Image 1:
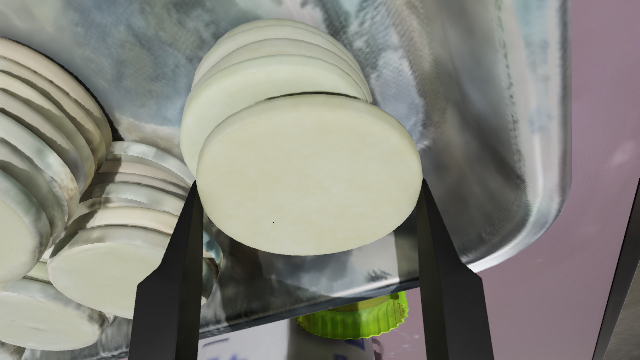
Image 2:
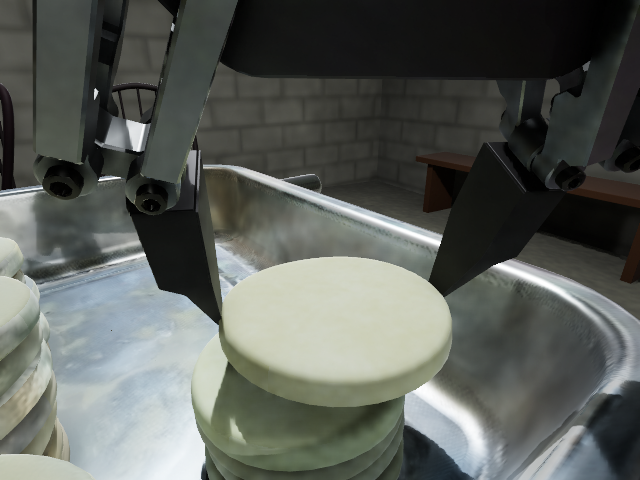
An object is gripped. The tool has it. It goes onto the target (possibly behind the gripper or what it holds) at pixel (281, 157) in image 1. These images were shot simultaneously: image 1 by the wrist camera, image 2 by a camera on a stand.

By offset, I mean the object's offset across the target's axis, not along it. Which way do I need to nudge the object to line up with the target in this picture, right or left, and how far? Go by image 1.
Left, 10.9 mm
